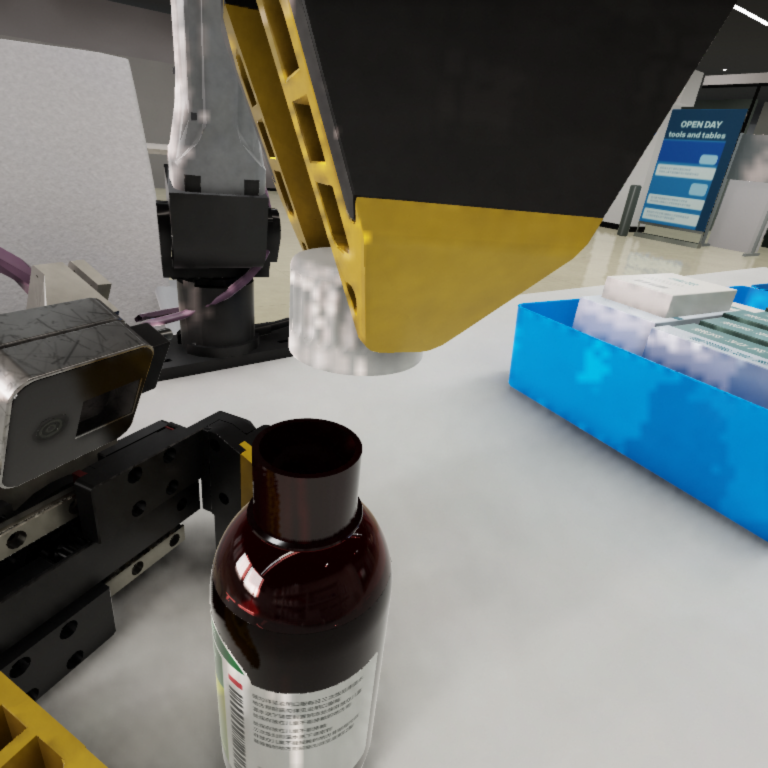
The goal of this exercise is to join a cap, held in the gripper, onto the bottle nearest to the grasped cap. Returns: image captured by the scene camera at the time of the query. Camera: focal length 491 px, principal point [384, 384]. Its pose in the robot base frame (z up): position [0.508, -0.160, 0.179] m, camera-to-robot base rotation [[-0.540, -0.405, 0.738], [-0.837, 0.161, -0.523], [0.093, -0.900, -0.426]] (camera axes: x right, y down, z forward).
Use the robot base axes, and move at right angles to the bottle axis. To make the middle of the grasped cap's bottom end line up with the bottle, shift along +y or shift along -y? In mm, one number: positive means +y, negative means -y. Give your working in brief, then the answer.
Move right ≈ -9.8 mm, along [-0.48, -0.88, 0.00]
Move to the far side ≈ -3.9 mm, along [0.88, -0.48, 0.00]
y: -9.8 × -0.88 + -3.9 × -0.48 = 10.5 mm
So: 10.5
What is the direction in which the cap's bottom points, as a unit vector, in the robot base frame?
[-0.01, 0.00, -1.00]
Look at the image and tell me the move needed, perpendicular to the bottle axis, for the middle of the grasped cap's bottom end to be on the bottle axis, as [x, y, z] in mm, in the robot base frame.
[1.3, 10.5, 0.0]
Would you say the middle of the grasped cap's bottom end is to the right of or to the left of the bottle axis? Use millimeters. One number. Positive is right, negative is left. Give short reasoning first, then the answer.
Bottom at [356, 348], bottle at [308, 445]
Gap along the axis ≈ 23.5 mm
Pushed straight on, it lands at [349, 438]
Its miss has a component of 41.3 px right
Scale that way ≈ 4.19 px/mm
Offset = 41.3 / 4.19 = 9.9 mm
So: 9.9
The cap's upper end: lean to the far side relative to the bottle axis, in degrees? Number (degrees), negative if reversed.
1
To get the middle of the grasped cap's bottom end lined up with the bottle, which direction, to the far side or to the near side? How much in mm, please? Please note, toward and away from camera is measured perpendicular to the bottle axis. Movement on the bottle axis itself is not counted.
Near side, 3.9 mm
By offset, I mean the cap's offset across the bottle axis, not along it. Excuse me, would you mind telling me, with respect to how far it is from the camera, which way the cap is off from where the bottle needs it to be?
Too far from the camera
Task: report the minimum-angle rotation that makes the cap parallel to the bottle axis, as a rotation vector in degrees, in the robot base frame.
[0, -1, 0]
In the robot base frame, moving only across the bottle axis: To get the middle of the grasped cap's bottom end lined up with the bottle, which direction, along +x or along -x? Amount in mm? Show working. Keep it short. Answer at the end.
Move right ≈ -9.8 mm, along [-0.48, -0.88, 0.00]
Move to the far side ≈ -3.9 mm, along [0.88, -0.48, 0.00]
x: -9.8 × -0.48 + -3.9 × 0.88 = 1.3 mm
So: +x, 1.3 mm
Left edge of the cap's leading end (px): [289, 345]
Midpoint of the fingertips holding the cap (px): [373, 325]
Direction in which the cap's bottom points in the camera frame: [-0.08, 0.90, 0.42]
